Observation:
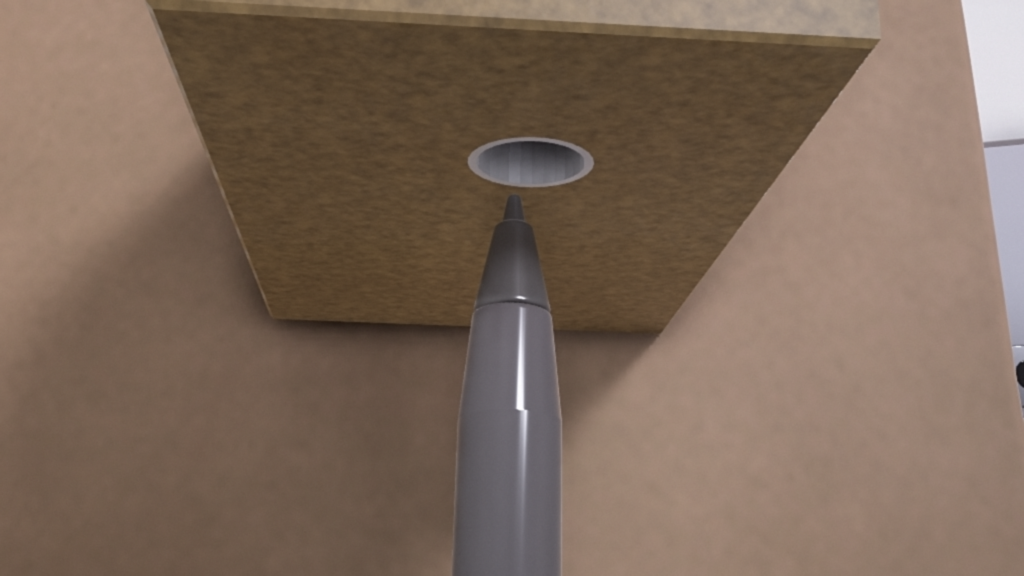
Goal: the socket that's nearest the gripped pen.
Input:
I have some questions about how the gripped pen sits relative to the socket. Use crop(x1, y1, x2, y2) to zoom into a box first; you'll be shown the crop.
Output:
crop(320, 36, 860, 576)
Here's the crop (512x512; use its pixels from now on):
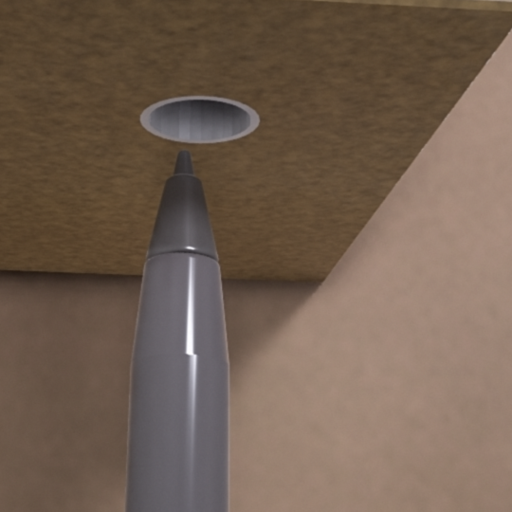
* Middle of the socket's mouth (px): (199, 120)
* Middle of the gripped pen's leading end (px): (184, 149)
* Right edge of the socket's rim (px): (251, 121)
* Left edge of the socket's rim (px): (148, 119)
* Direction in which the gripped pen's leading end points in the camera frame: [0.02, -0.94, 0.34]
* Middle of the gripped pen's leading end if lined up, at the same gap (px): (199, 149)
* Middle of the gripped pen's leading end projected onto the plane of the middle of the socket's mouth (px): (184, 120)
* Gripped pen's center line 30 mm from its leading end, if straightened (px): (178, 454)
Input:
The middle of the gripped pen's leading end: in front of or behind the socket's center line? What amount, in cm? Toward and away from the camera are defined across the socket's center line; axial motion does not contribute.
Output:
0.00 cm
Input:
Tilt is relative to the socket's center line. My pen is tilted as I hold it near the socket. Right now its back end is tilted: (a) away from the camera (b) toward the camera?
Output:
b
